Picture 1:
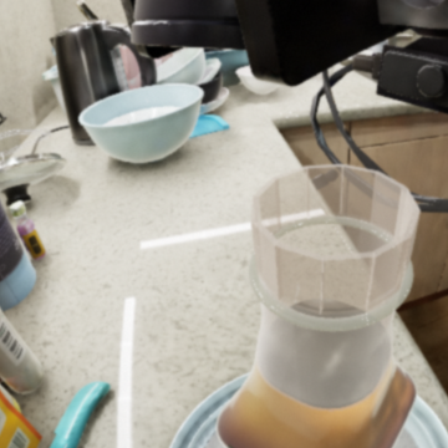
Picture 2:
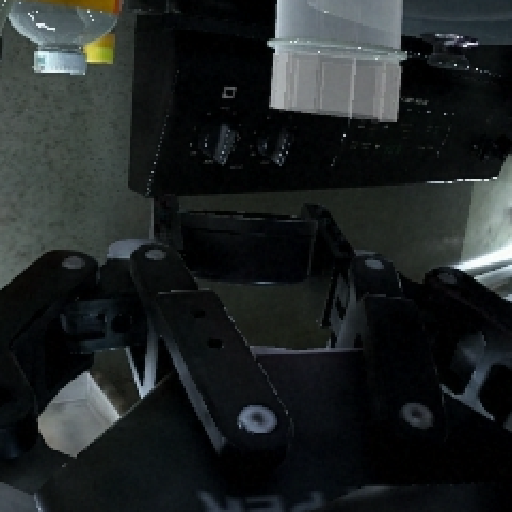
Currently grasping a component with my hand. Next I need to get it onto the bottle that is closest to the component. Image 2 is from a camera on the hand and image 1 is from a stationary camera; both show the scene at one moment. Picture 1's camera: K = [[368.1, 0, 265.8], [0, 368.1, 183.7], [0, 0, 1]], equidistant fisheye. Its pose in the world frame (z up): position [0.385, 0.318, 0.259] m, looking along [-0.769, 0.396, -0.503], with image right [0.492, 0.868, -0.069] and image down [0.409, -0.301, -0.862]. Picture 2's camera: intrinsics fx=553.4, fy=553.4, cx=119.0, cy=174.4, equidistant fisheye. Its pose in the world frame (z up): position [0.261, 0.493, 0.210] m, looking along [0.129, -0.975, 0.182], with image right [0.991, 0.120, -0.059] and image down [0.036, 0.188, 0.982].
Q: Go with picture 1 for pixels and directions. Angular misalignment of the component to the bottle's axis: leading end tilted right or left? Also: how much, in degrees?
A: 9° left
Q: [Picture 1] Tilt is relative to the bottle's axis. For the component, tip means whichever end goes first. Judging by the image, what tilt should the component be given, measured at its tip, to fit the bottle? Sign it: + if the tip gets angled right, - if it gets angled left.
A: 9°
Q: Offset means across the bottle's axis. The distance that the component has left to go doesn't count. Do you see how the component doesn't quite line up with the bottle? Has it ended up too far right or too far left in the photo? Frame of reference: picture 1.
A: It's ended up too far left.
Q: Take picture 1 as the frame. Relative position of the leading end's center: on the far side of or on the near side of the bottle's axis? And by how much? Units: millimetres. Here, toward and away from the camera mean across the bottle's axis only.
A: 10.7 mm to the far side
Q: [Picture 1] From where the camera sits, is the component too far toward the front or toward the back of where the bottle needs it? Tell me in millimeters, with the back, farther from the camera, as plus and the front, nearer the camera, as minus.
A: +10.7 mm
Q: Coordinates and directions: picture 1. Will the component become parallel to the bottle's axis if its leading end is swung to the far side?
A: Yes
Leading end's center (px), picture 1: [234, 46]
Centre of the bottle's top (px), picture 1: [335, 203]
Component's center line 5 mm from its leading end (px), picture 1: [236, 21]
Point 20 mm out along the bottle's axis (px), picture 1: [336, 111]
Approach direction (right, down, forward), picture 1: [0.07, 0.86, 0.50]
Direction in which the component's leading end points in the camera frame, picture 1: [-0.09, 0.91, 0.40]
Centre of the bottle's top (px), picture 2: [333, 113]
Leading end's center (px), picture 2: [246, 214]
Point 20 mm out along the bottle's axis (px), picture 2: [325, 185]
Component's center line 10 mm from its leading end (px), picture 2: [243, 249]
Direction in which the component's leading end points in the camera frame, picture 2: [0.06, -1.00, 0.01]
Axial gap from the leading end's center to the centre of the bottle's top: 31.3 mm
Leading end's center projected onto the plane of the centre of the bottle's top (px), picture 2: [256, 105]
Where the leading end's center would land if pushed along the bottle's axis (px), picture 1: [248, 181]
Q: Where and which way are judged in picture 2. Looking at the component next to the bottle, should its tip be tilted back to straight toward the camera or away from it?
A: Its tip should be tilted back toward the camera.
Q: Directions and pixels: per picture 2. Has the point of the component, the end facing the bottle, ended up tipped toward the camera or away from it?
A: Away from it
